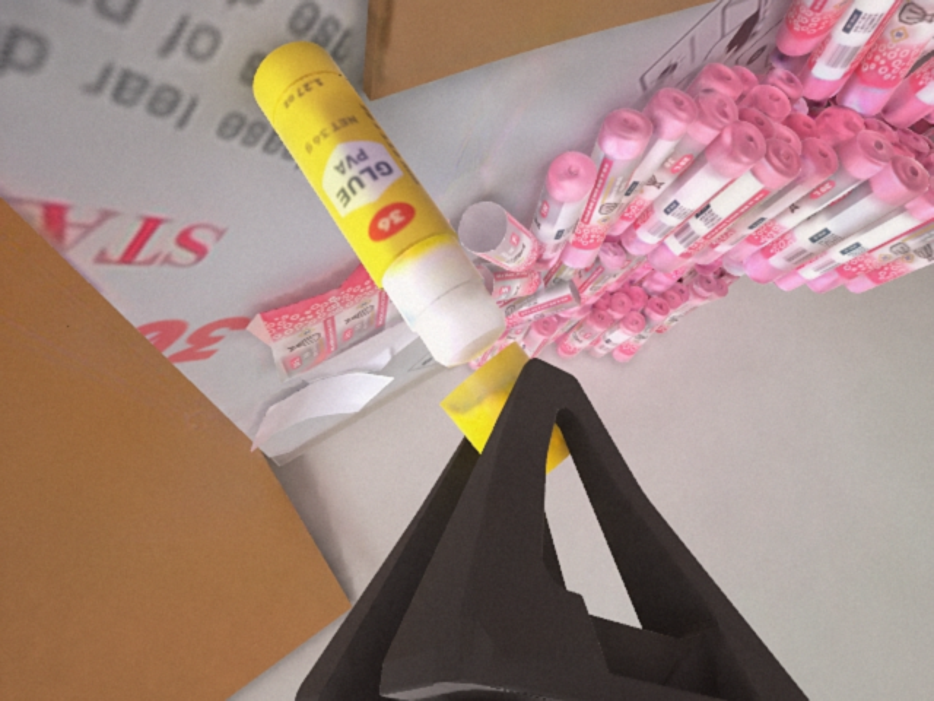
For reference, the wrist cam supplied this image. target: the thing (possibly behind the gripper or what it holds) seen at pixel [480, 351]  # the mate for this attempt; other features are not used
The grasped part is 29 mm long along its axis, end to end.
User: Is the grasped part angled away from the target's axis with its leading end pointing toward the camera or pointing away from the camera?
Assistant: Toward
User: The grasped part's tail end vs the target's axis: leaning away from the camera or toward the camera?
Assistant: Away
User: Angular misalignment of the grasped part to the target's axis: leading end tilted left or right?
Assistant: Left
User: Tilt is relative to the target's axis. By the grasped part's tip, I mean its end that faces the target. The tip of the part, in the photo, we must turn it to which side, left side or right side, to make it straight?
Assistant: right
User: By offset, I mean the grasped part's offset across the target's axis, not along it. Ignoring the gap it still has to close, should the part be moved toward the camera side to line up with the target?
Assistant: Yes
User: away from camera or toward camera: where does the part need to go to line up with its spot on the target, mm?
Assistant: toward camera, 5.6 mm
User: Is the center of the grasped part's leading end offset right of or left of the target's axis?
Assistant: Left
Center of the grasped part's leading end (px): [477, 372]
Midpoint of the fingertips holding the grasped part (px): [522, 398]
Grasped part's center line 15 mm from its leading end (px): [515, 417]
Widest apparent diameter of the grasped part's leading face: 98 px
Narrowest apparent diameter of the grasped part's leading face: 5 px
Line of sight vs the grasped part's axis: 87 degrees
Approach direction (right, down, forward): [-0.55, -0.81, 0.19]
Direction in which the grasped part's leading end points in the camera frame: [-0.64, -0.76, 0.10]
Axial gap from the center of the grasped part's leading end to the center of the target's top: 3.3 mm
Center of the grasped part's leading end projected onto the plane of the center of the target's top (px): [470, 362]
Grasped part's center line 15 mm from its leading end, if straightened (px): [510, 420]
